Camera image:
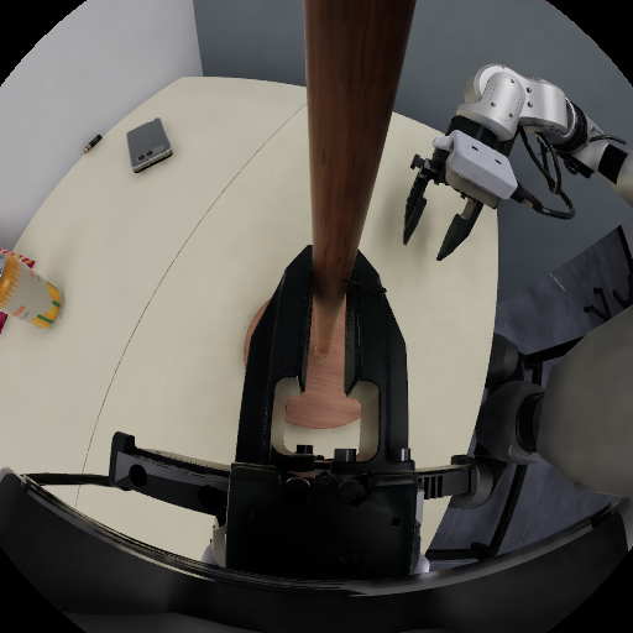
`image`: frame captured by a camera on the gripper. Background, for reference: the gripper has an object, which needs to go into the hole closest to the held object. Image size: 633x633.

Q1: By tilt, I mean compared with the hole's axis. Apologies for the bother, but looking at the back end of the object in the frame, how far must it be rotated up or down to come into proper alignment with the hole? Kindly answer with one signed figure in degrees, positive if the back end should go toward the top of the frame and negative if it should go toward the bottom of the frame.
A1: +3°
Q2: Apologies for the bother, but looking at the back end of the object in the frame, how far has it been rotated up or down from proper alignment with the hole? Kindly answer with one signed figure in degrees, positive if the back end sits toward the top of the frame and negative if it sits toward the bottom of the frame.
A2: -3°
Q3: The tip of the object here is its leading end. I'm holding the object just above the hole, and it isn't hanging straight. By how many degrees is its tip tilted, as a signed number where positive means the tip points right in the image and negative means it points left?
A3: 6°
